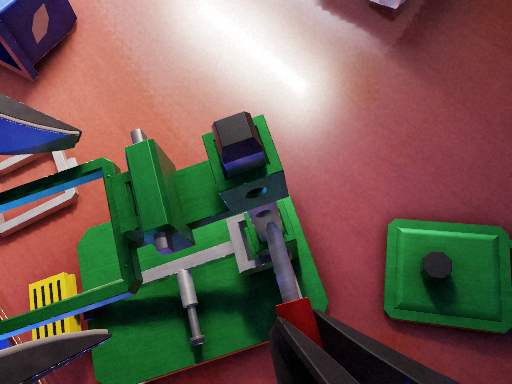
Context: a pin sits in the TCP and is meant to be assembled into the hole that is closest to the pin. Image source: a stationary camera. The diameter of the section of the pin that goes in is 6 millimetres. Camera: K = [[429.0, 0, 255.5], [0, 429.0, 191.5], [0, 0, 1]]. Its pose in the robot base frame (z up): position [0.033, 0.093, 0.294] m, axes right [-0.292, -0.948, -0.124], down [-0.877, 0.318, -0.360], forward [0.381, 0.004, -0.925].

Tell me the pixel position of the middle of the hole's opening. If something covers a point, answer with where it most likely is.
[255, 192]
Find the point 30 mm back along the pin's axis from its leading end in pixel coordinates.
[292, 304]
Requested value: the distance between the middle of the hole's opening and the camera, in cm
16.0 cm
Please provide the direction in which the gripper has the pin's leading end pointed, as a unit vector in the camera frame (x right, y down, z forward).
[-0.24, -0.92, 0.30]
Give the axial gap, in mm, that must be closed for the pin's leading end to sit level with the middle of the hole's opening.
12.3 mm
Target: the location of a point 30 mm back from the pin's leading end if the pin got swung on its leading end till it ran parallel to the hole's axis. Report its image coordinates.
[297, 302]
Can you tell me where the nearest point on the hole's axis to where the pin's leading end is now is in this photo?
[265, 222]
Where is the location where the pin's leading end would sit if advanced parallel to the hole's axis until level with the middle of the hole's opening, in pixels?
[260, 192]
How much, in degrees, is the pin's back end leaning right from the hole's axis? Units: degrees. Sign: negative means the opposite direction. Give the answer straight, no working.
-3
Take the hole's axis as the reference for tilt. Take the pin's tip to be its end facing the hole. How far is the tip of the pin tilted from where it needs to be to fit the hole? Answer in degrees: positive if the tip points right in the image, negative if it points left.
+3°
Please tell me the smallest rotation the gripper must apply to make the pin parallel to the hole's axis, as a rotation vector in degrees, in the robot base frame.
[0, 4, 3]
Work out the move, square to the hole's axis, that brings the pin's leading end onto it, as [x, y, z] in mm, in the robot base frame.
[0.0, 1.7, 1.3]
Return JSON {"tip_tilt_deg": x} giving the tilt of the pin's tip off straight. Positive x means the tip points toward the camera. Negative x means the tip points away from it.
{"tip_tilt_deg": 4}
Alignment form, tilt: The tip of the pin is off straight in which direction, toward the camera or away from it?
The tip is off straight by 4° toward the camera.
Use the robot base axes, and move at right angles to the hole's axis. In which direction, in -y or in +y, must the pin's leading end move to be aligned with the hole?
+y
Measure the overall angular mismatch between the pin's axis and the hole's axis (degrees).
5°
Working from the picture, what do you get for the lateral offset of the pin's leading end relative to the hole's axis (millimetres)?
2.2 mm
